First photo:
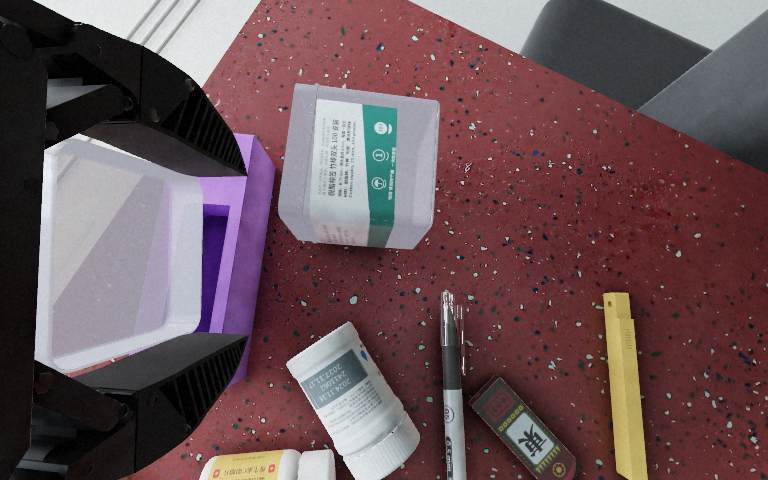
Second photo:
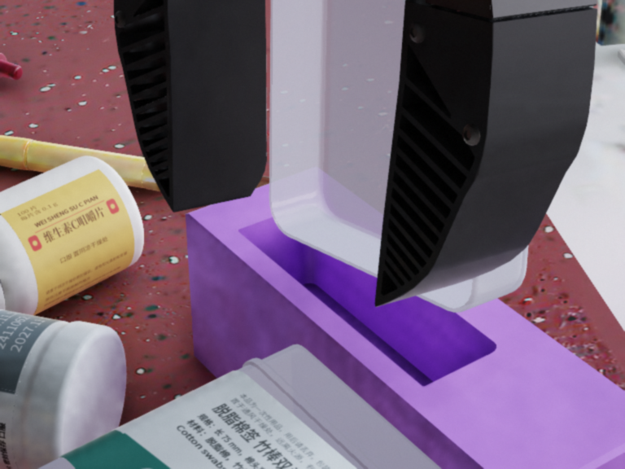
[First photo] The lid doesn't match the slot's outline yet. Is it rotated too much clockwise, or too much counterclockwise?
It's rotated too much counterclockwise.
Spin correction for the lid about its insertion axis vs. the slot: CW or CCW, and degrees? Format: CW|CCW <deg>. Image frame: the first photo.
CW 4
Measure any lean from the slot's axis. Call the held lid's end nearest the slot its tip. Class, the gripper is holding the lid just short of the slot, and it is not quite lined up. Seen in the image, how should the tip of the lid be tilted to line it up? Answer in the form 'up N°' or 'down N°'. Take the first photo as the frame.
down 11°
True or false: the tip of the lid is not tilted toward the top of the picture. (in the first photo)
False
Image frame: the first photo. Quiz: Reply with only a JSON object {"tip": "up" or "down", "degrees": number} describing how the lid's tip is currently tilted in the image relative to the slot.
{"tip": "up", "degrees": 11}
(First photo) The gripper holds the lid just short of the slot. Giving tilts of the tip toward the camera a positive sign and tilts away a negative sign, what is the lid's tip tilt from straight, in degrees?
+6°
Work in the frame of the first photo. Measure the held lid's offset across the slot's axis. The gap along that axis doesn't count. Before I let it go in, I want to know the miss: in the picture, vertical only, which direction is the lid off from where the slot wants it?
Up
